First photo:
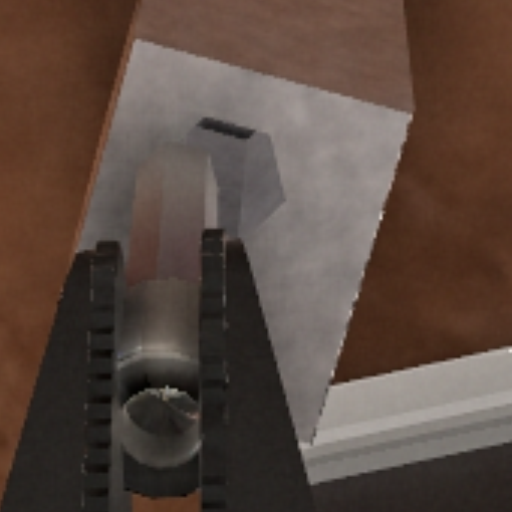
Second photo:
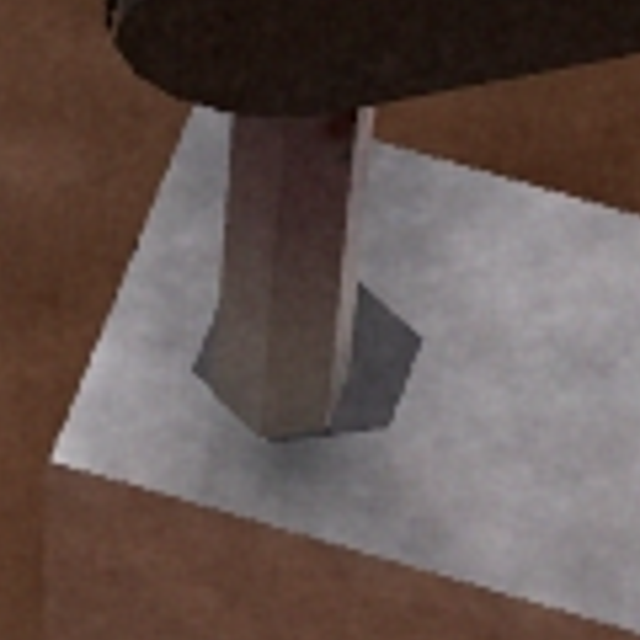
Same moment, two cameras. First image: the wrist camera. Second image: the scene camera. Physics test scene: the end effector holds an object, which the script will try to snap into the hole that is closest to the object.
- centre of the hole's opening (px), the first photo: (221, 182)
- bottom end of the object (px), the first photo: (177, 178)
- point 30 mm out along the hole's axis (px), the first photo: (192, 437)
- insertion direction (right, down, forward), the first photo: [0.08, -0.22, 0.97]
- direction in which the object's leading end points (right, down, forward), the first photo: [0.04, -0.24, 0.97]
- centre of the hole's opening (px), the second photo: (307, 354)
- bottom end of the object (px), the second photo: (280, 384)
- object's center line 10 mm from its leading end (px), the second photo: (294, 205)
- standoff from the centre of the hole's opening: 2 mm
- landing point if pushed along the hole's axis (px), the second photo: (278, 411)
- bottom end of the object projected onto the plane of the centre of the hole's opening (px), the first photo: (179, 166)
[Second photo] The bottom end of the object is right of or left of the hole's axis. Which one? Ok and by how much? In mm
left, 1 mm
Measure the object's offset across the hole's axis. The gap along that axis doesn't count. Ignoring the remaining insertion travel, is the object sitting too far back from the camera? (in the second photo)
No.
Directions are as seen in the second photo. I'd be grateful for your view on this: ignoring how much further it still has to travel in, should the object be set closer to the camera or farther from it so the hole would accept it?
farther
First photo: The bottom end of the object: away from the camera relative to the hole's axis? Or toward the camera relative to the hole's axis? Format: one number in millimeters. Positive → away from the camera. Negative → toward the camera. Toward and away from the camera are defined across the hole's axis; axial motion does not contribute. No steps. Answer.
-1
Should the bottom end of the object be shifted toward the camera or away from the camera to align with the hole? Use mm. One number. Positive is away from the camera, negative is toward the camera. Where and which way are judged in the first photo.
1
